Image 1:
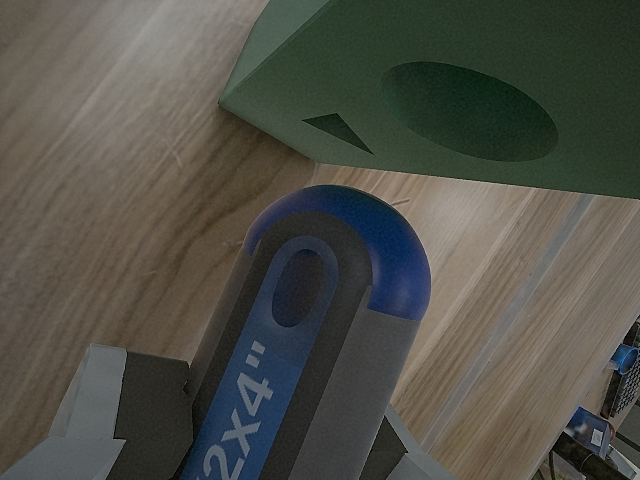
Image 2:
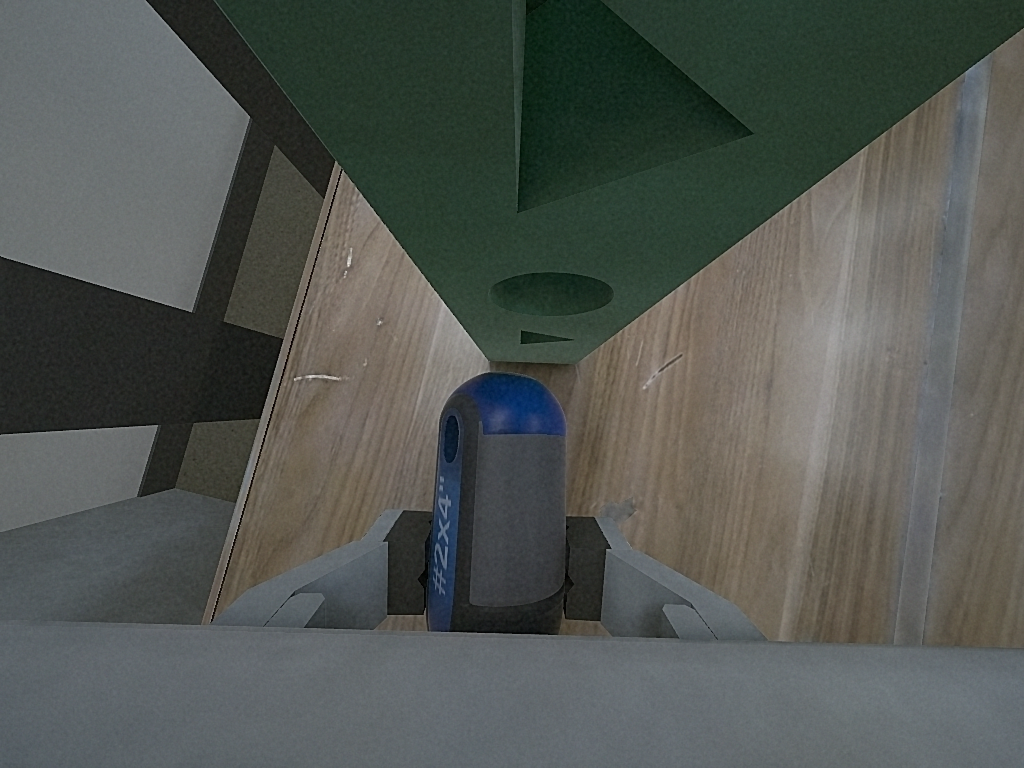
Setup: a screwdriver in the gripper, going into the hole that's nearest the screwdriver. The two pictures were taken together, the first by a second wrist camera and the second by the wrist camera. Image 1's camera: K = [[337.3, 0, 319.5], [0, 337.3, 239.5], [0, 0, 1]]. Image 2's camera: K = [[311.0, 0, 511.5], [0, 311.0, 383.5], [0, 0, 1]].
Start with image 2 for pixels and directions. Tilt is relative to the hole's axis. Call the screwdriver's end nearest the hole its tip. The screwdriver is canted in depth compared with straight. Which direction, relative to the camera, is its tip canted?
Away from the camera
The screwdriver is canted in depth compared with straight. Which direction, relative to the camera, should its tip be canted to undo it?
Toward the camera
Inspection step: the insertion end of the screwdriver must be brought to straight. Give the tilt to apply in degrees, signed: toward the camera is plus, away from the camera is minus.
7°
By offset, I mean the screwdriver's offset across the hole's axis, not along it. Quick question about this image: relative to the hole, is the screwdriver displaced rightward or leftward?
It's displaced leftward.
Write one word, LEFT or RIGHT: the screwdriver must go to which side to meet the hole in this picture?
RIGHT
